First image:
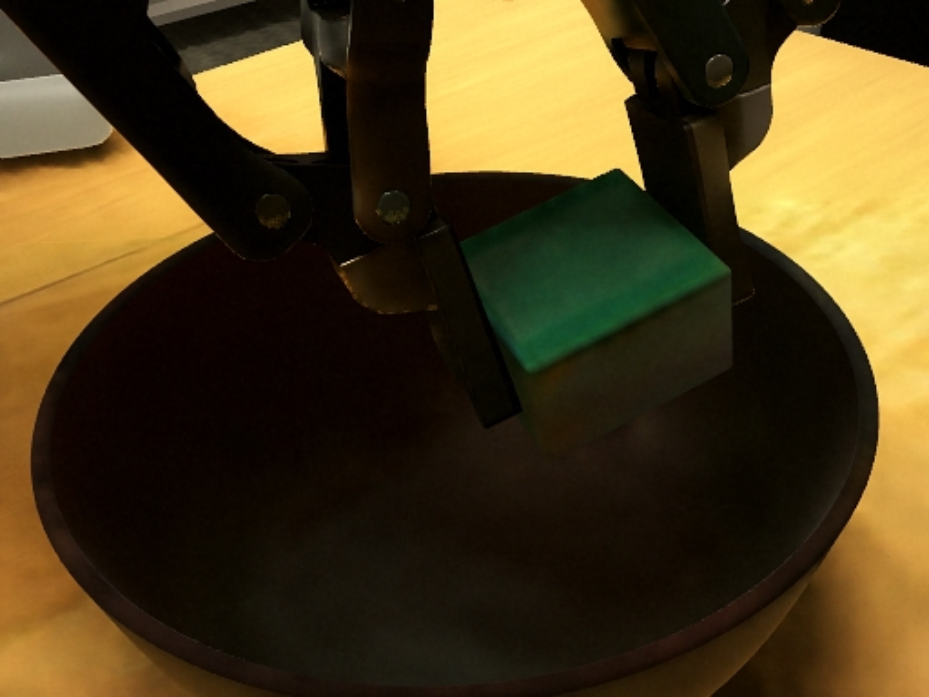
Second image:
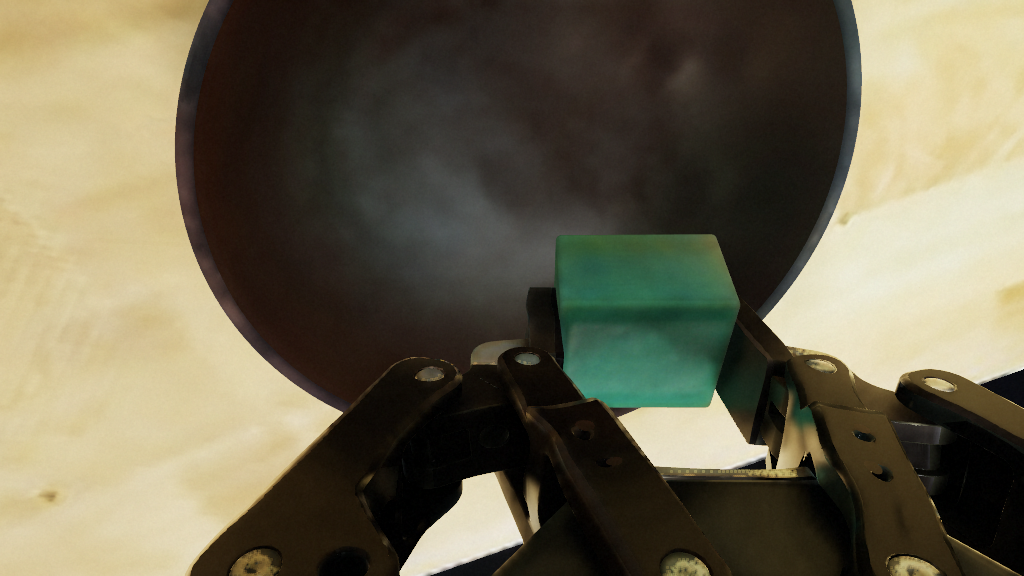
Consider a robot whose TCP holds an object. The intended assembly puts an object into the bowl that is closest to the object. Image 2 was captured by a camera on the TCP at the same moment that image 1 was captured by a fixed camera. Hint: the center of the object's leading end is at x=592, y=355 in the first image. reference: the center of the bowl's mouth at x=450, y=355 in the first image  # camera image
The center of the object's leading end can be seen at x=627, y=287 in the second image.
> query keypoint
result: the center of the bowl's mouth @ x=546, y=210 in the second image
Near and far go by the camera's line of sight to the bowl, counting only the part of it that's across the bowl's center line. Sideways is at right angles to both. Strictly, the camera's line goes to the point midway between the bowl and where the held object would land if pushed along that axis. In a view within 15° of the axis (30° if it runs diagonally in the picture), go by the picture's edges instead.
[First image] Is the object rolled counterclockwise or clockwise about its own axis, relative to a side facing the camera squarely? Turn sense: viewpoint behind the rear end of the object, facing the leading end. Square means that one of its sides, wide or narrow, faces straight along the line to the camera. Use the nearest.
Counterclockwise

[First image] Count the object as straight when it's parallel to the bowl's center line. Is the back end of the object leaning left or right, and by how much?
Left, 8°

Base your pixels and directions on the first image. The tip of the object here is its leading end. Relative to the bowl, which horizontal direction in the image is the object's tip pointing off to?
Right

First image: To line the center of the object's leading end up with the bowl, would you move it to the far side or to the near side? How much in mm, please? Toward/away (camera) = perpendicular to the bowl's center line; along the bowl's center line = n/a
Far side, 11.1 mm

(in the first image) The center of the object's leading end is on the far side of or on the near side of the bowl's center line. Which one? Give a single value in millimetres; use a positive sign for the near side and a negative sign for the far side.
11.1

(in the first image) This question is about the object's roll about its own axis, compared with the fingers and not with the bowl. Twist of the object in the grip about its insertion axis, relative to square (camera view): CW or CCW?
CCW

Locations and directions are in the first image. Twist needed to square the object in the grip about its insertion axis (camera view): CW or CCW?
CW

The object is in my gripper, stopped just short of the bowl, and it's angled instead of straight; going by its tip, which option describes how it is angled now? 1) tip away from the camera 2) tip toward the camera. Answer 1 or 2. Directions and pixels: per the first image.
1

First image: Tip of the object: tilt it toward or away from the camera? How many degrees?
Toward, 11°

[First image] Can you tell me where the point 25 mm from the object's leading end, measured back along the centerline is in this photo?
x=576, y=262

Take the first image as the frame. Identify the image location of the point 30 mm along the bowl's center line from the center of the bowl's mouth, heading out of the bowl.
x=439, y=229

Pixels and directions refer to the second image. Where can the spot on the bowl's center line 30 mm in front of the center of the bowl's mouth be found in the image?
x=578, y=276

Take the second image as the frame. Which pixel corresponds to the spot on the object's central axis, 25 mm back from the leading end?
x=640, y=357

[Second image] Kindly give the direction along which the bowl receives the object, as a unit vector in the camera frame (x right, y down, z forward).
[-0.19, -0.57, 0.80]

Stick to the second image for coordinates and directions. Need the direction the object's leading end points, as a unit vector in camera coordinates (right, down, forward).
[0.01, -0.67, 0.75]

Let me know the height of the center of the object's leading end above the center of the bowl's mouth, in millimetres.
6.9 mm

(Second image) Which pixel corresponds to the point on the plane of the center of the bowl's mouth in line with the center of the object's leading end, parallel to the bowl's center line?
x=619, y=273

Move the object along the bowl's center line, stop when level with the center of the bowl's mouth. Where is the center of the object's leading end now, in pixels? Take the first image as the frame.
x=592, y=383
